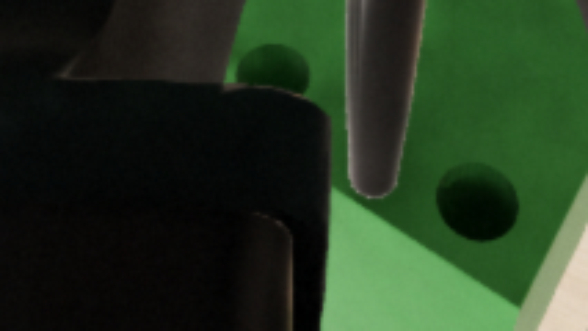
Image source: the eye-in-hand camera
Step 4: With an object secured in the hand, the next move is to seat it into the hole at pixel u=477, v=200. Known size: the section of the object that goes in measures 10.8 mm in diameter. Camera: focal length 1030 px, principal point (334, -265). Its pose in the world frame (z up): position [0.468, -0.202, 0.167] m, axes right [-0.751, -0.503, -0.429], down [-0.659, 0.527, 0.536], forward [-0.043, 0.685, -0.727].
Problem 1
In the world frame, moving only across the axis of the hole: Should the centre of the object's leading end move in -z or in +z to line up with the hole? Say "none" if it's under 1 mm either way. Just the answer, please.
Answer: -z

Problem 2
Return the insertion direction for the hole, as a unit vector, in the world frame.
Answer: [-0.53, 0.85, 0.00]

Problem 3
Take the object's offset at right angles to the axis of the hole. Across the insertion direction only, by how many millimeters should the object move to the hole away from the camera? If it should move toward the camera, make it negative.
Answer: +9.5 mm

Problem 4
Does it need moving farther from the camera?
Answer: Yes.

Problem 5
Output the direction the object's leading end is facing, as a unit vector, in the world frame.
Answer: [-0.59, 0.79, 0.18]

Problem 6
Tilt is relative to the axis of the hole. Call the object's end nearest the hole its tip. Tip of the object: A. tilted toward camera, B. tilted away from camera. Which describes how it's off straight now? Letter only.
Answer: A

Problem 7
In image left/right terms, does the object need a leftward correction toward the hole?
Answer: No

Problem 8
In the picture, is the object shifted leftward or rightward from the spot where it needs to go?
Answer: It's shifted leftward.

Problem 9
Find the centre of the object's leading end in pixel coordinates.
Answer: (372, 185)

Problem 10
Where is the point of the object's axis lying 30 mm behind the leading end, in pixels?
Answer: (383, 28)

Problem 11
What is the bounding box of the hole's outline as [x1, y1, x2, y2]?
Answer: [436, 162, 518, 241]

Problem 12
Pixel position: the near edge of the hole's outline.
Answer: (472, 240)

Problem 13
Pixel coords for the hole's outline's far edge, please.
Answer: (481, 163)

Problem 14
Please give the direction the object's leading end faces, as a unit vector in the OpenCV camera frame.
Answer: [-0.03, 0.90, 0.43]

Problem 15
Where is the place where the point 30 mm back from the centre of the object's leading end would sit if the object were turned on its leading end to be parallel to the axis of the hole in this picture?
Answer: (384, 64)

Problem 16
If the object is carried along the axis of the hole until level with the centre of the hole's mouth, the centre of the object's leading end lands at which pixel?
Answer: (367, 233)
